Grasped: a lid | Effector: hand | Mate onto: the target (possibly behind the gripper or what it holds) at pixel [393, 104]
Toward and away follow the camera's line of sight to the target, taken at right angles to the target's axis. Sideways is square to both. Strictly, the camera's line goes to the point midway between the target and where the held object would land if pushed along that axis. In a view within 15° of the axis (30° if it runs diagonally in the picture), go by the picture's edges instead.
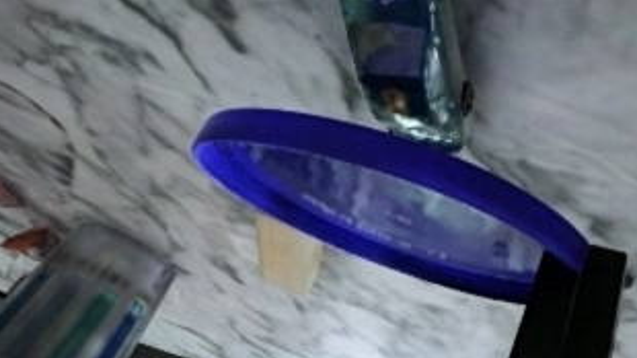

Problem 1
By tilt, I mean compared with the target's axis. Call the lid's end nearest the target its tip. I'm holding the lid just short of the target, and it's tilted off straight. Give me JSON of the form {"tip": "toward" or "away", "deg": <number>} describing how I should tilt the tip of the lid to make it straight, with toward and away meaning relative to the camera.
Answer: {"tip": "away", "deg": 13.5}
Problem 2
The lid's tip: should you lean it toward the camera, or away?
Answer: away
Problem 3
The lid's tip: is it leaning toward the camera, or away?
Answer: toward
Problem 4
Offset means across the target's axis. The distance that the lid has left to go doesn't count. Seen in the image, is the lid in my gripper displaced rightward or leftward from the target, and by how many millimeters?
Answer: Rightward, 12 mm
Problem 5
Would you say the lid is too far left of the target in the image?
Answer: No
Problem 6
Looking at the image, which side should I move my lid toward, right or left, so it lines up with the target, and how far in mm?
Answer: Left, 12 mm
